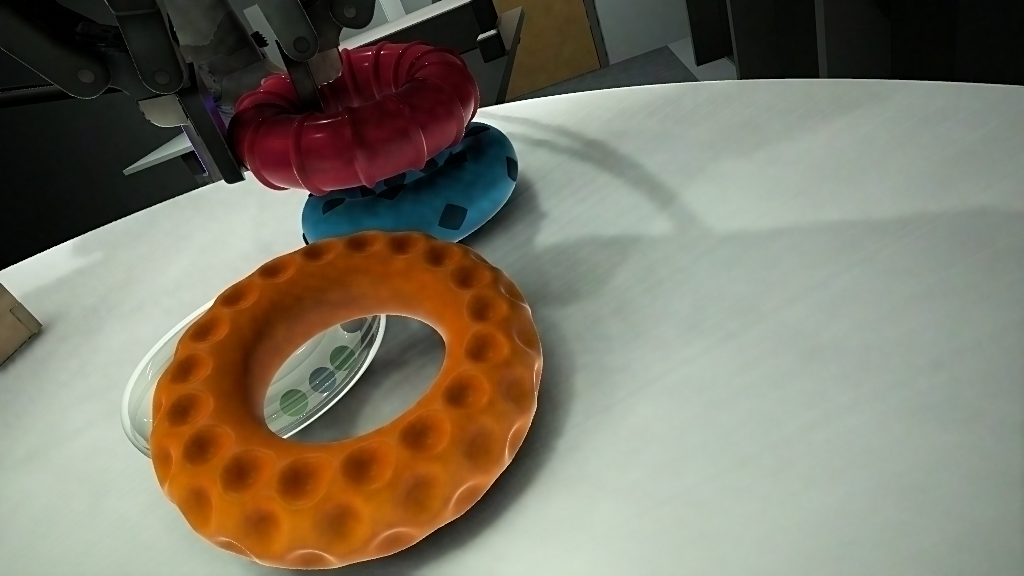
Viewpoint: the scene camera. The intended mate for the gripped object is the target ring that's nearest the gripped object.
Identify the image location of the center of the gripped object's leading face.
x=367, y=143
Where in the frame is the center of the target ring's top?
x=396, y=158
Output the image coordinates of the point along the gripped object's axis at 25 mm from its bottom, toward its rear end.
x=346, y=83
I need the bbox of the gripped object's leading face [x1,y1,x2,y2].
[266, 100, 468, 199]
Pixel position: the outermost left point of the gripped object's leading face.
x=264, y=174
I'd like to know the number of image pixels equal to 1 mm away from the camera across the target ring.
0.6
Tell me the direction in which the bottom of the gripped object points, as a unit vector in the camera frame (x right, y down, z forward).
[0.16, 0.75, 0.64]
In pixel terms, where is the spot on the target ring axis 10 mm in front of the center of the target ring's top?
x=386, y=136
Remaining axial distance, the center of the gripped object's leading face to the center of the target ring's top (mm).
11.2 mm
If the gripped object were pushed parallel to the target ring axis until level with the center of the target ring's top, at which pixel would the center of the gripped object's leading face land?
x=379, y=167
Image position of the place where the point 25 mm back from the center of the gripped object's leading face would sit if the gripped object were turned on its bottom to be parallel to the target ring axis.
x=338, y=83
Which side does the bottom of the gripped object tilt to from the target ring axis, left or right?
Left
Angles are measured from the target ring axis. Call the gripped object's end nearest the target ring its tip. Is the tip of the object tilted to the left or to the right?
The tip is tilted to the left.
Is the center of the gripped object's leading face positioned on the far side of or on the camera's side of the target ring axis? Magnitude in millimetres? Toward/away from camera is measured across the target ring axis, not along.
Camera's side, 2.8 mm
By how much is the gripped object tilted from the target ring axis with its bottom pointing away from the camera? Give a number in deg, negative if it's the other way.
10
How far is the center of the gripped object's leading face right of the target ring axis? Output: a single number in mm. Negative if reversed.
-7.9
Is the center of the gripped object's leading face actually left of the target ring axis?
Yes
